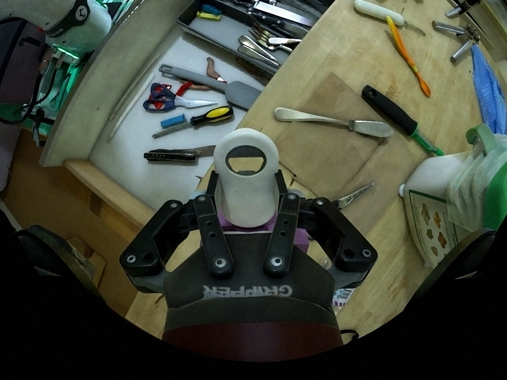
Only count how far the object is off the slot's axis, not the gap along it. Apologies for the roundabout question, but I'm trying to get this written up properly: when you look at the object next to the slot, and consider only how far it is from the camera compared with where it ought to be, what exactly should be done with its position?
Move it closer to the camera
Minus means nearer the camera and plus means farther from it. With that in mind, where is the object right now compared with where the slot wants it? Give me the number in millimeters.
+4.8 mm
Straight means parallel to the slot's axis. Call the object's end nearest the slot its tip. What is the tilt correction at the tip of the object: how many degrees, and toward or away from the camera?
3° toward the camera
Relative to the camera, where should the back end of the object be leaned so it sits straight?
Away from the camera
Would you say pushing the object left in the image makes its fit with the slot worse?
No
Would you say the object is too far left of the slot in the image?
No
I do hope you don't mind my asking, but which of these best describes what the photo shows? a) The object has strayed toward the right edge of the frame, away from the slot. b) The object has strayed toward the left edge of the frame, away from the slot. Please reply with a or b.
a
